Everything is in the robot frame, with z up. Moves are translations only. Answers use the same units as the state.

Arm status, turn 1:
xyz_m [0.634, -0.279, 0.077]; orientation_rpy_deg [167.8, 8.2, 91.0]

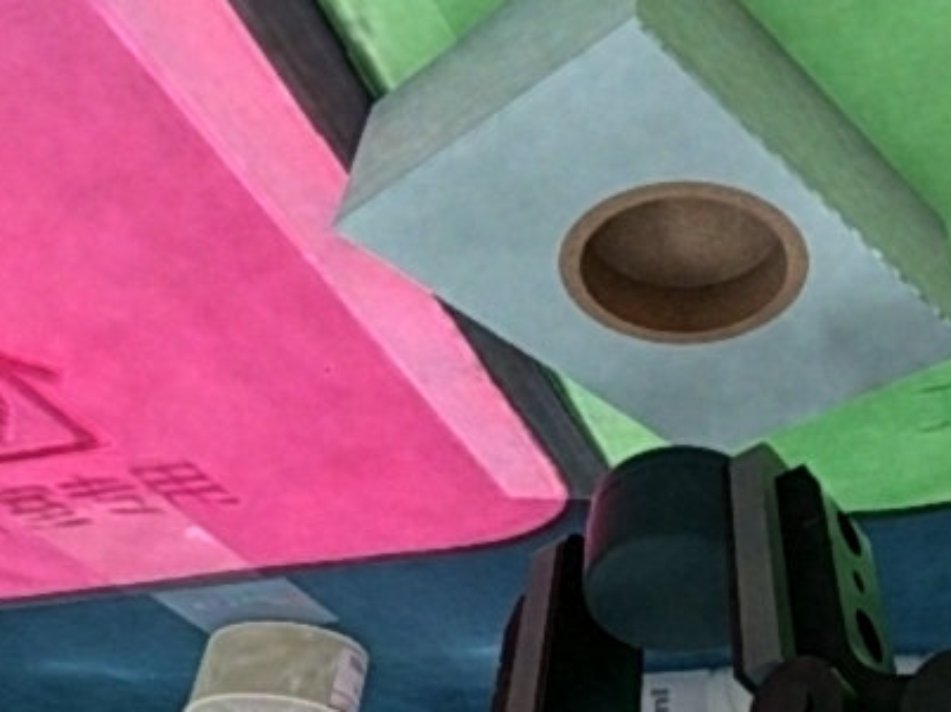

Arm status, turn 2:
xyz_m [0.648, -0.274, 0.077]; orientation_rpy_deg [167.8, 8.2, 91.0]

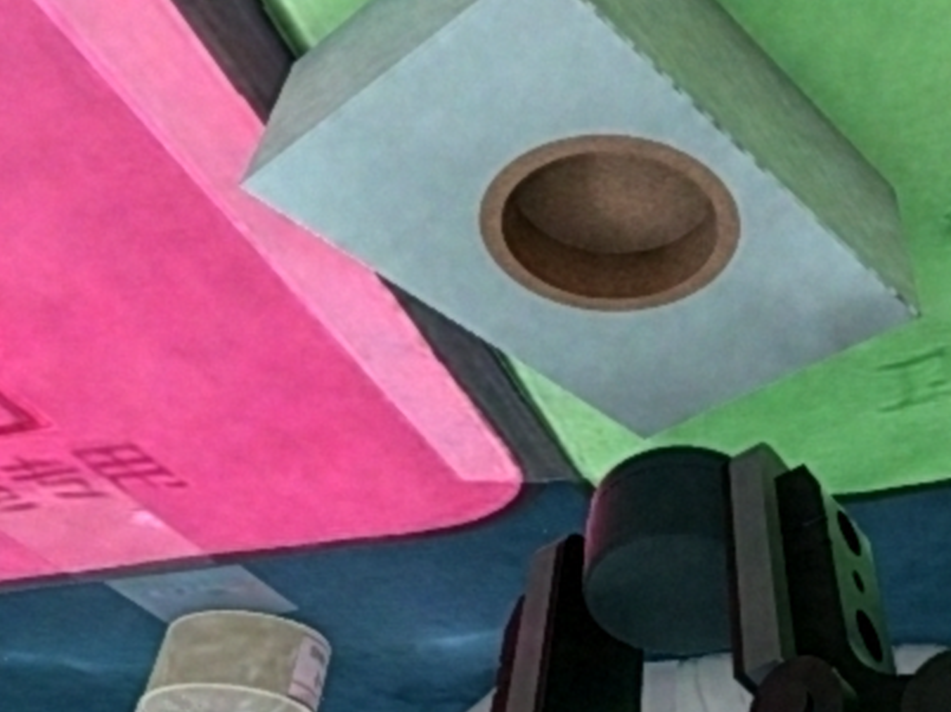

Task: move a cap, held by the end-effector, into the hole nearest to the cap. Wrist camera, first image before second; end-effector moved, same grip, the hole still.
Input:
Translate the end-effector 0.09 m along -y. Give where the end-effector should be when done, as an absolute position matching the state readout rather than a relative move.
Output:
[0.648, -0.364, 0.077]
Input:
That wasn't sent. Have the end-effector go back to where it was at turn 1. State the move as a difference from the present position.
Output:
[-0.014, -0.005, 0.000]
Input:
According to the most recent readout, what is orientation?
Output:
[167.8, 8.2, 91.0]
